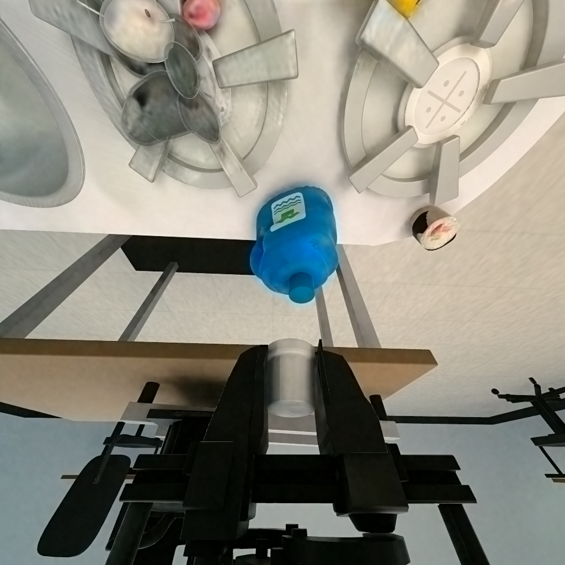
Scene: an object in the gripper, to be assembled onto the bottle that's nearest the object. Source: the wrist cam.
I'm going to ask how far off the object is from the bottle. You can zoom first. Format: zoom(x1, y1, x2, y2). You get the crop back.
zoom(230, 280, 420, 470)
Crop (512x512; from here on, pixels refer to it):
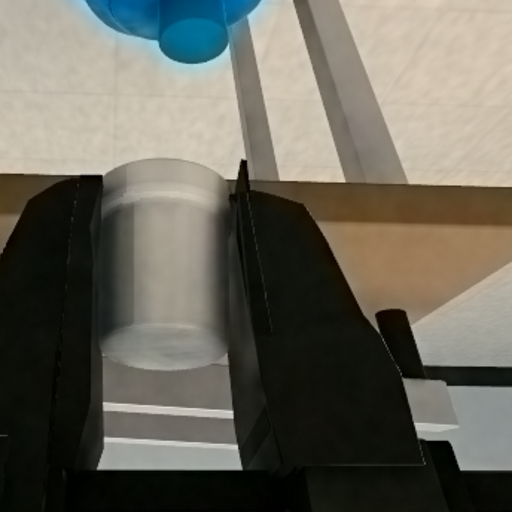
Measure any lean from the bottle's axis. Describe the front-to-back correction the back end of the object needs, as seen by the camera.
Leaning away from the camera
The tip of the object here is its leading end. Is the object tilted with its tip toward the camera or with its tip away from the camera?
It's tilted 6° with its tip away from the camera.
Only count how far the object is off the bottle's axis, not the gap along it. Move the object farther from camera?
No
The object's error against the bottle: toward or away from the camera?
Away
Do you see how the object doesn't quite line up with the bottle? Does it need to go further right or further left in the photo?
It needs to go further right.
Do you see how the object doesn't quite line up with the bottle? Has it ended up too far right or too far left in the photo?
It's ended up too far left.
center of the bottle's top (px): (193, 43)
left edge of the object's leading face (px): (93, 198)
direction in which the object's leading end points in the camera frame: [0.02, -0.64, 0.77]
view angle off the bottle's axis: 49 degrees
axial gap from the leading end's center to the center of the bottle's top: 33 mm
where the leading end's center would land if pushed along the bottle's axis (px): (158, 54)
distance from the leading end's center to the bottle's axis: 8 mm
